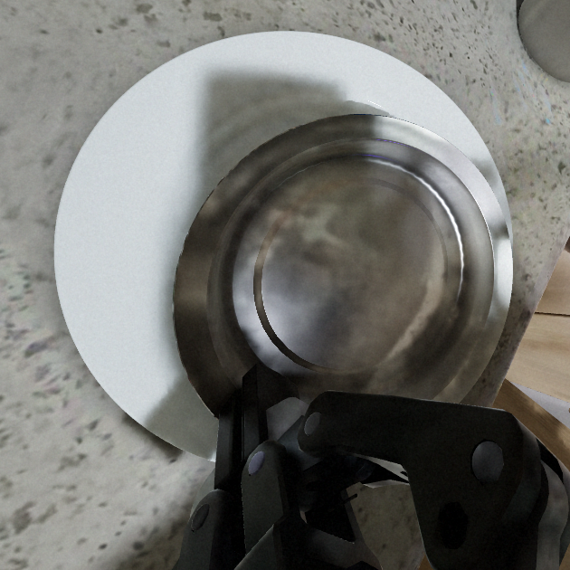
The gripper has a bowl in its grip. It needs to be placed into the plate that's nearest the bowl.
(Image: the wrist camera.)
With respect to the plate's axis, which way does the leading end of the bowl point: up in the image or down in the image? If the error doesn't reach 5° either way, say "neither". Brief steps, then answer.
Leading end at [362, 274]
20 mm back along its center line: [377, 282]
If it were straight, that would be at [375, 273]
The difference has a component of 9.6 px down in the image
At about 2.42 px/mm, that's 9.6 / 2.42 = 4.0 mm
Its tail end leans asin(4.0 / 20) = 12° that way, so its leading end points up in the image
Final answer: Up
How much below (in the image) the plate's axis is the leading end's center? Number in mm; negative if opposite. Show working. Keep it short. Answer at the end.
Leading end at [362, 274], plate at [347, 223]
Gap along the axis ≈ 15.9 mm
Pushed straight in, it lands at [354, 275]
Its miss has a component of 52.3 px down in the image
Scale that way ≈ 1.93 px/mm
Offset = 52.3 / 1.93 = 27.1 mm
Final answer: +27.1
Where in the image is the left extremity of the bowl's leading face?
[223, 274]
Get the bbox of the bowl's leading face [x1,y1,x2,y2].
[224, 154, 463, 397]
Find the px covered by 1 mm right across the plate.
1.9
